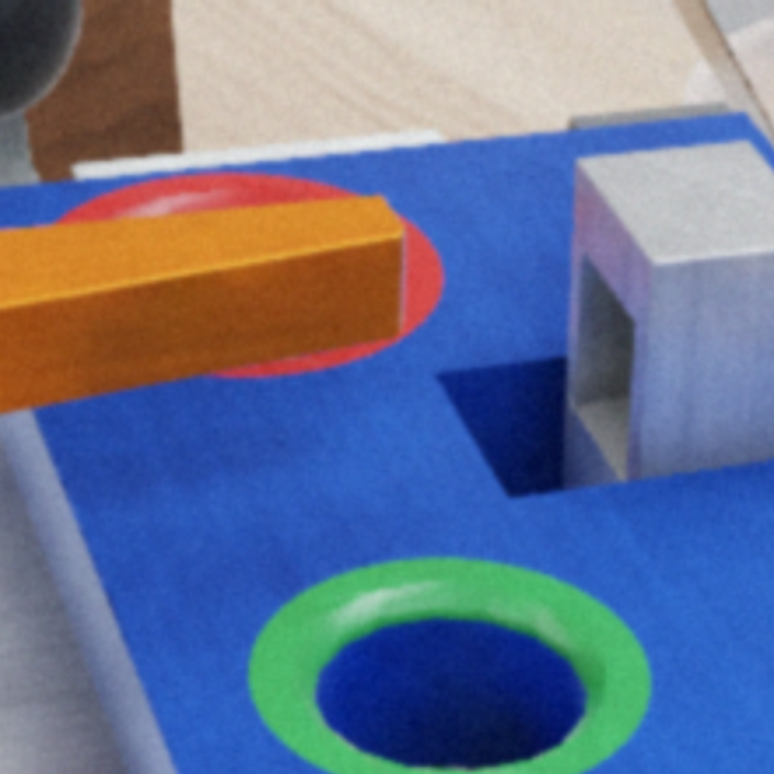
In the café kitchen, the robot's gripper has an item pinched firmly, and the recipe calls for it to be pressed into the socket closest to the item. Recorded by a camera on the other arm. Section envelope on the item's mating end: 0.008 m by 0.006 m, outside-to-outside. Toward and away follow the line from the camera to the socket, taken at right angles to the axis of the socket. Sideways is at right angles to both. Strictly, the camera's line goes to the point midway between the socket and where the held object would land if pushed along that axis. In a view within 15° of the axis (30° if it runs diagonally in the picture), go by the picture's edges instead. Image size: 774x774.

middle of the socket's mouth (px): [606, 368]
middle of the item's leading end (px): [395, 265]
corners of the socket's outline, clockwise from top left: [588, 262], [634, 328], [625, 472], [581, 404]
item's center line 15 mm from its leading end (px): [191, 302]
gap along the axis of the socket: 16.4 mm
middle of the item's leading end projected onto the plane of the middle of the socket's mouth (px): [614, 240]
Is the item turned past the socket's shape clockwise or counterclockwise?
clockwise
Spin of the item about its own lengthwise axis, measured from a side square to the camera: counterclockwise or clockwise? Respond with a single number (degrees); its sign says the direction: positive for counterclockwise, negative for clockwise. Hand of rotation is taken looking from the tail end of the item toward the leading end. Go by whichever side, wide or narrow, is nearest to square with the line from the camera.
-35
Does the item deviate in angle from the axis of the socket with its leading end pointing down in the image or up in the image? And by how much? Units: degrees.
3° up
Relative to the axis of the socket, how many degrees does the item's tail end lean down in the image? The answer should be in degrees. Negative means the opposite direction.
3
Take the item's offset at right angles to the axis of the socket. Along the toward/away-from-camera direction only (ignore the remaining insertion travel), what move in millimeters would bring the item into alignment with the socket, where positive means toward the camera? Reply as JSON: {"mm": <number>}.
{"mm": -5.0}
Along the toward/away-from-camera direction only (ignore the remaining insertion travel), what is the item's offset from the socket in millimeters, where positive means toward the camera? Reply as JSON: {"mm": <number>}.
{"mm": 5.0}
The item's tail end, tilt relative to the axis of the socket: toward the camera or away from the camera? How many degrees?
6° toward
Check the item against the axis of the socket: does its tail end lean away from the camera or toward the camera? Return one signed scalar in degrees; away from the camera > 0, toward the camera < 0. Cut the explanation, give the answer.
-6
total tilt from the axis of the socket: 7°
